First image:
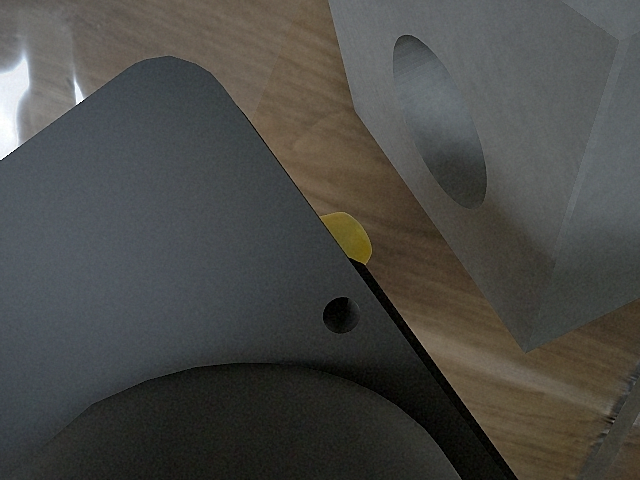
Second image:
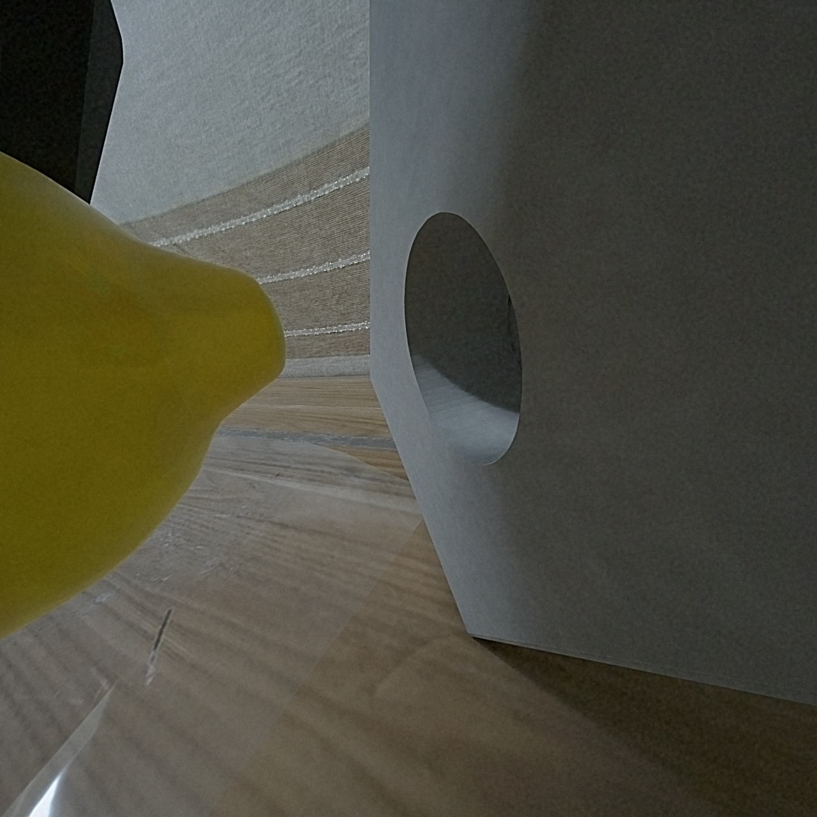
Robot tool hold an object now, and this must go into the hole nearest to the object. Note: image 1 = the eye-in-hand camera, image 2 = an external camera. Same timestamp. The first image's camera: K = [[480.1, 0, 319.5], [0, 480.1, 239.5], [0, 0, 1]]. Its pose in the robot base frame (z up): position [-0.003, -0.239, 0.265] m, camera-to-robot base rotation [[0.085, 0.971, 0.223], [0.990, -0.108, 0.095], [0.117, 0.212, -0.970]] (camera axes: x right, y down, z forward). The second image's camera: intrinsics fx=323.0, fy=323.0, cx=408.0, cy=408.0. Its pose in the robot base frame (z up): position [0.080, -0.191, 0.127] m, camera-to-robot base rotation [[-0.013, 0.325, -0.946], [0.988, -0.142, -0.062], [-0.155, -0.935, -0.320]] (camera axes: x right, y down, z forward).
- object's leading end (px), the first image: [363, 228]
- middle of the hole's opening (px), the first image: [435, 126]
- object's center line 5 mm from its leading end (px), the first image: [349, 237]
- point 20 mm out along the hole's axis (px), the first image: [378, 154]
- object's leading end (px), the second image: [280, 324]
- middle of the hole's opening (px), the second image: [446, 350]
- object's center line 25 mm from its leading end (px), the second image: [82, 364]
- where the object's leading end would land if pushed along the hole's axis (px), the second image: [475, 291]
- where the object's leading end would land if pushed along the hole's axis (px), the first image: [469, 176]
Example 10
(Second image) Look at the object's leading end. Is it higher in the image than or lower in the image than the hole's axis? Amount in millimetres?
higher, 11.0 mm
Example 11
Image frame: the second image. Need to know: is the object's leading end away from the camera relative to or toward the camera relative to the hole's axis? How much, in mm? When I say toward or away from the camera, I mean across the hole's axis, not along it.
toward, 17.6 mm
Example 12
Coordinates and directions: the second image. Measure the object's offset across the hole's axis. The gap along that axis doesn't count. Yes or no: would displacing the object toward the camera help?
No
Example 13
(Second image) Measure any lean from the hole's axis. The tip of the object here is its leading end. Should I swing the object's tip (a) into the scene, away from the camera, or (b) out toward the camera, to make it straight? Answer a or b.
b
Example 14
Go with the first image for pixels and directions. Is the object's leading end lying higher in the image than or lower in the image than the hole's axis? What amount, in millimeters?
lower, 18.5 mm
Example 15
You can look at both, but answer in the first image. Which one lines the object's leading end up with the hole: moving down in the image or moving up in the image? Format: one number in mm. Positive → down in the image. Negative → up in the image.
-18.5
